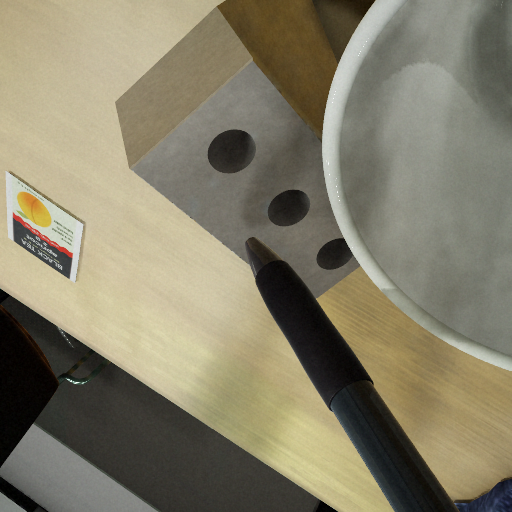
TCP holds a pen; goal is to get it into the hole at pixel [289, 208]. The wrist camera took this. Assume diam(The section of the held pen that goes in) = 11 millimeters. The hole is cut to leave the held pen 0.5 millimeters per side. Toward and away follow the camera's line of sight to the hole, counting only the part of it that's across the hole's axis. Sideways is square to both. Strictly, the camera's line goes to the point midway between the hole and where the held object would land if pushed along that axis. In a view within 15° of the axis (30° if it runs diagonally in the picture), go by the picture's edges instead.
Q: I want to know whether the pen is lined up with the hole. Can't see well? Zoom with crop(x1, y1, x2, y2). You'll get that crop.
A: crop(140, 180, 340, 380)
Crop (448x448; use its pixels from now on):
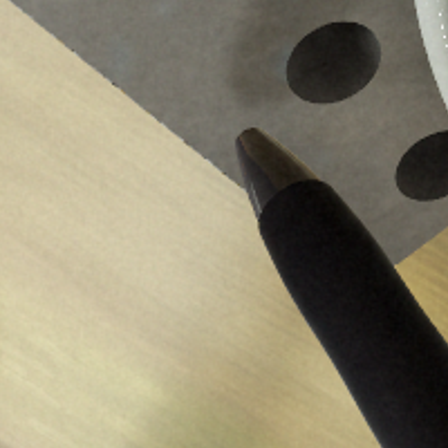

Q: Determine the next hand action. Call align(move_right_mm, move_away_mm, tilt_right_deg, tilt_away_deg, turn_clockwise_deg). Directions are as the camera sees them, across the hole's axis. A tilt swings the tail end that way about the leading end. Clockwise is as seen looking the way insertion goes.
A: align(13.1, -1.2, -6, -4, 0)

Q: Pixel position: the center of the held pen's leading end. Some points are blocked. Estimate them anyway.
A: [249, 139]

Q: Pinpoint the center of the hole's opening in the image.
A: [333, 63]

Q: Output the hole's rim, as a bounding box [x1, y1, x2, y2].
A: [286, 21, 381, 104]

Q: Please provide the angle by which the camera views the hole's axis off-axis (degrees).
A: 40.4 deg

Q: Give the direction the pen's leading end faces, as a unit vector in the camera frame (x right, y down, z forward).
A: [-0.39, -0.62, 0.68]

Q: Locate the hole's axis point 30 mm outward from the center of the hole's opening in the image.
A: [424, 227]

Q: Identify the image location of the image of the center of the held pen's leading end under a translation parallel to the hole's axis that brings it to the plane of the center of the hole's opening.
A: [240, 118]

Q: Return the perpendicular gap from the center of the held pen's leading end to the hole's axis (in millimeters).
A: 13.2 mm
